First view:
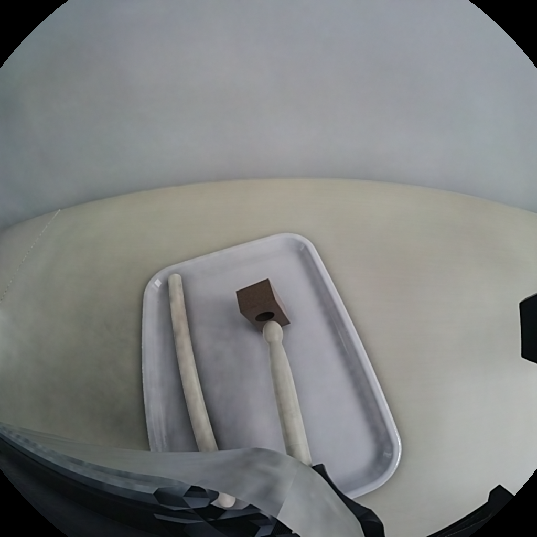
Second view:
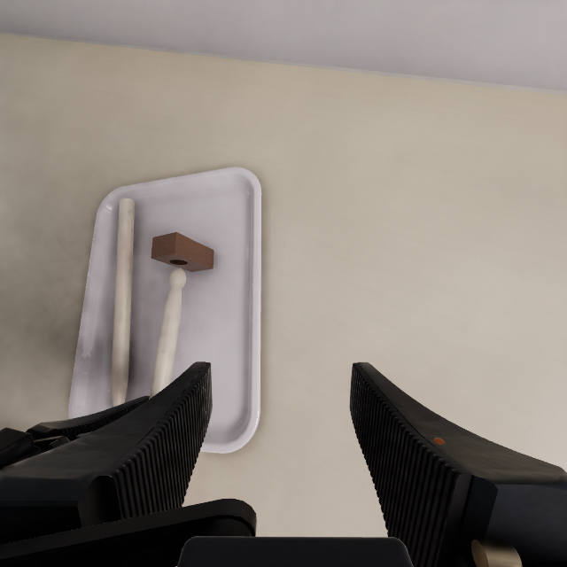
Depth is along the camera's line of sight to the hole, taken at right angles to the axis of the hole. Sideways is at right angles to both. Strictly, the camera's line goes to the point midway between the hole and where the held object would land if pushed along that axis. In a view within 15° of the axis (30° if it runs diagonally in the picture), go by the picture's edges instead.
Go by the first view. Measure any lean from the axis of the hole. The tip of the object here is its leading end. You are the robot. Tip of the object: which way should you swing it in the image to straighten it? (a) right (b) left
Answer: b

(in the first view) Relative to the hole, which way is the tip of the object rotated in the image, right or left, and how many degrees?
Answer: Right, 5 degrees

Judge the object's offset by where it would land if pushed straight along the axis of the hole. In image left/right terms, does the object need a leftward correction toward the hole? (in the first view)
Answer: Yes

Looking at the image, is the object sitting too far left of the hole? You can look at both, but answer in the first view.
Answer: No

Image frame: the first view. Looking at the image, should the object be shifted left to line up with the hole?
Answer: Yes

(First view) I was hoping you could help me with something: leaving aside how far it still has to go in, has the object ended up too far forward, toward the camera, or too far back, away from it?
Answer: forward

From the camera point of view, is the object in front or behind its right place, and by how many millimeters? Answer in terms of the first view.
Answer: In front, 3 mm

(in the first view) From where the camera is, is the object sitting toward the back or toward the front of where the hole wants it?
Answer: front
